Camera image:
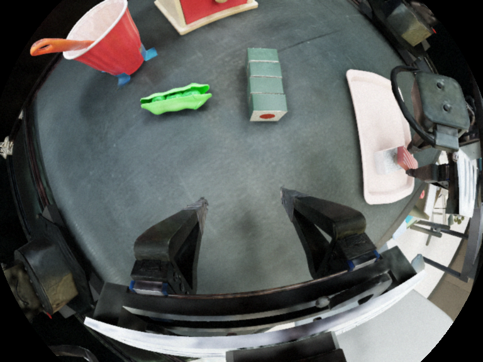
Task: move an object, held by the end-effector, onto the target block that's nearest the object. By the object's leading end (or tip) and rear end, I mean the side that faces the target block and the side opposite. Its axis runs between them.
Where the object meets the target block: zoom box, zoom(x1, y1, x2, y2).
zoom(340, 120, 440, 220)
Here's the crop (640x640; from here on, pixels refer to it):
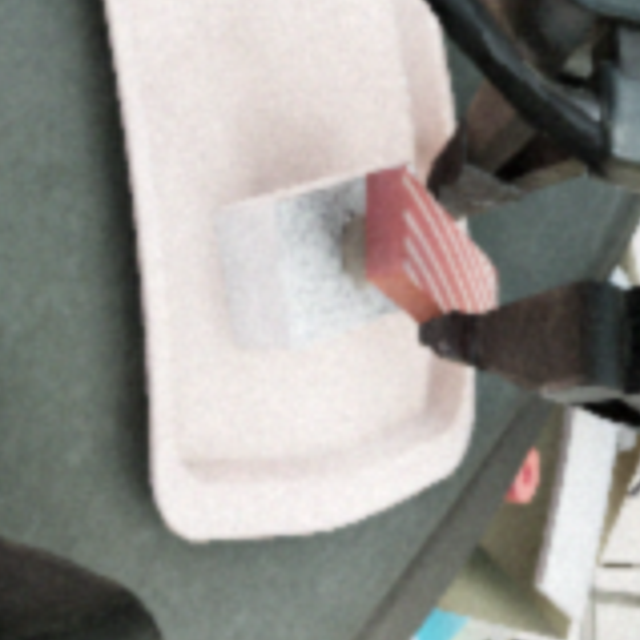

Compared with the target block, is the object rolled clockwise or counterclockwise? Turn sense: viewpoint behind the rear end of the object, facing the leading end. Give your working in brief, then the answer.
Across its leading end, its midline runs from (415, 325) to (417, 228)
Matched to the target block, that would run from (423, 325) to (410, 226)
So it's rolled about 27° clockwise
=> clockwise

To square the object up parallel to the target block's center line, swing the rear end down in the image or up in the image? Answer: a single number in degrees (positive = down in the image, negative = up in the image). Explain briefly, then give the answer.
Leading end at (417, 276)
10 mm back along its center line: (451, 273)
If it were straight, that would be at (447, 274)
The difference has a component of 0.8 px up in the image
At about 4.26 px/mm, that's 0.8 / 4.26 = 0.2 mm
Its rear end leans asin(0.2 / 10) = 1° that way, so its leading end points down in the image
=> 1

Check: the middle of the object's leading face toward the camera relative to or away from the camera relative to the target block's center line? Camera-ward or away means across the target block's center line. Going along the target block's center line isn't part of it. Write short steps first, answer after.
Leading end at (417, 276), target block at (364, 252)
Gap along the axis ≈ 15.1 mm
Pushed straight on, it lands at (373, 278)
Its miss has a component of 7.1 px away from the camera
Scale that way ≈ 2.07 px/mm
Offset = 7.1 / 2.07 = 3.4 mm
=> away

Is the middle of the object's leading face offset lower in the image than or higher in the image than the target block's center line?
lower

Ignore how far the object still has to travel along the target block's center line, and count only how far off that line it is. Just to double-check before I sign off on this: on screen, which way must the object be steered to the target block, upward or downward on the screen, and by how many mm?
Upward, 6.5 mm

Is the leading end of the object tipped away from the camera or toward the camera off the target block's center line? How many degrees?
toward, 14°

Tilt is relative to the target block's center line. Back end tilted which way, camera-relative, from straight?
Away from the camera.

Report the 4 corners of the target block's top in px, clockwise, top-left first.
(271, 202), (418, 159), (440, 296), (296, 358)

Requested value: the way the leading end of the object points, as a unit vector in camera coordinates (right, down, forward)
[-0.28, 0.00, 0.96]

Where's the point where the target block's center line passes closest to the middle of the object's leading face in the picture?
(408, 249)
